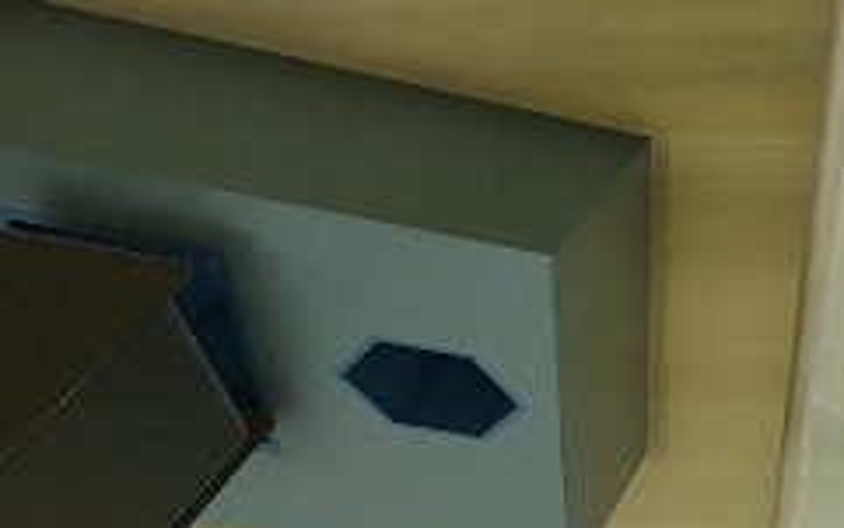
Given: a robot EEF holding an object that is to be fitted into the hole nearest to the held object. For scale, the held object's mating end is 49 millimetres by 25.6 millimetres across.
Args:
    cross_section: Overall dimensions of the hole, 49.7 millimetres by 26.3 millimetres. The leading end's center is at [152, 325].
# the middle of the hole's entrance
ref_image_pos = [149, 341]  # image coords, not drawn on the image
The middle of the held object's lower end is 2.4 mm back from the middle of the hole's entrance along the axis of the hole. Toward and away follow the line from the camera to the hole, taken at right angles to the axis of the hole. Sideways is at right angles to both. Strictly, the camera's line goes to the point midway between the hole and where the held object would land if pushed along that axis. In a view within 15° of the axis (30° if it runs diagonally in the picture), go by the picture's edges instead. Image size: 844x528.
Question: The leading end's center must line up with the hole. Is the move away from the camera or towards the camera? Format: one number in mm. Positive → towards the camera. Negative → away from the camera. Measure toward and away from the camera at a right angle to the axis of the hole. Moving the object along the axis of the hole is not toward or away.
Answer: -9.8

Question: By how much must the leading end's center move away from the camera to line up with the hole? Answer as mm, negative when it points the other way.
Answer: +9.8

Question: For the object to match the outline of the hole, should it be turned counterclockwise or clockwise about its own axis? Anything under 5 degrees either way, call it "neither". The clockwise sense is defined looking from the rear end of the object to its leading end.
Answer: neither

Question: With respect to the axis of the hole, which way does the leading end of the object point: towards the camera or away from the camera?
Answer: towards

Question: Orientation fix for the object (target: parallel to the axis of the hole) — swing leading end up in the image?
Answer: no

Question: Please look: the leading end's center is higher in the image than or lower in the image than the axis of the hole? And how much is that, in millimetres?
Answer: 1.5 mm higher

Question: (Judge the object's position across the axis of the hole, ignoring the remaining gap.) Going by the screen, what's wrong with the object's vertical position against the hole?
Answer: It's high

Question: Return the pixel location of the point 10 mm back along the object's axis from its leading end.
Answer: [85, 390]

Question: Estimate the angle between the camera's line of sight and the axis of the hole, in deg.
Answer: 66

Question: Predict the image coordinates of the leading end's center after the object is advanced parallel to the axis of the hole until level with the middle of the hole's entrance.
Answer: [167, 311]
